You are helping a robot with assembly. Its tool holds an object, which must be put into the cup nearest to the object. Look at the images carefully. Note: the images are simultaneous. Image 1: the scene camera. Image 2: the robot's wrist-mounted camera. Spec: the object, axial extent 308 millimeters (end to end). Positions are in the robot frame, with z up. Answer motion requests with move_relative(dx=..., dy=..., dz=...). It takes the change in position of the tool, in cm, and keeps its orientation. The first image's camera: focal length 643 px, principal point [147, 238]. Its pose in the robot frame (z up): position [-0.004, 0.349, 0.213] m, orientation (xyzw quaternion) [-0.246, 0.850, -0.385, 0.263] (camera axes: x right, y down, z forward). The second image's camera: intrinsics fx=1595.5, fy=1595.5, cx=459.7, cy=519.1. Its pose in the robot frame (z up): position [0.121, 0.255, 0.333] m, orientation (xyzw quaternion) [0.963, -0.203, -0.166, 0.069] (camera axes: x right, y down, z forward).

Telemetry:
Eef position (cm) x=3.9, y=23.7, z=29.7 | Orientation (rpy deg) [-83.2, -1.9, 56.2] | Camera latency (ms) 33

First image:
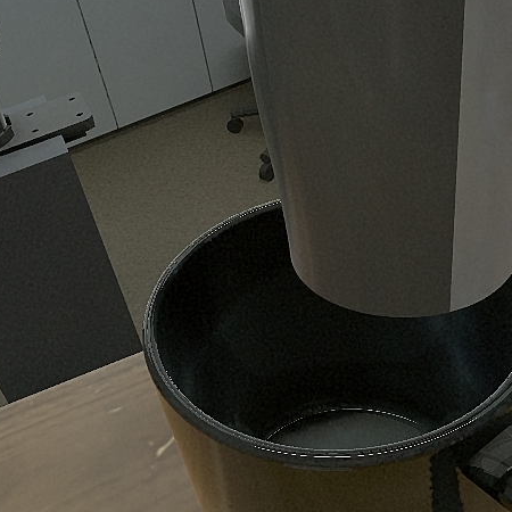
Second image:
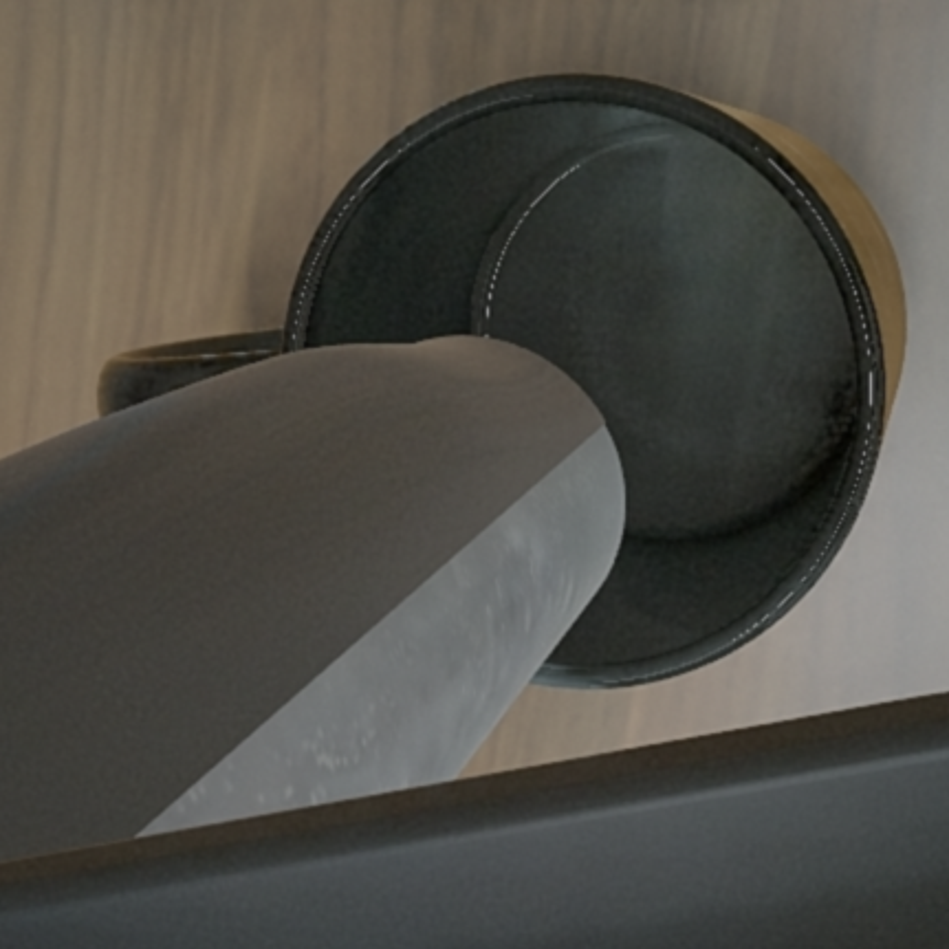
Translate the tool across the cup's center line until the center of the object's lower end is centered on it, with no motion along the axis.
move_relative(dx=1.5, dy=0.7, dz=0.0)
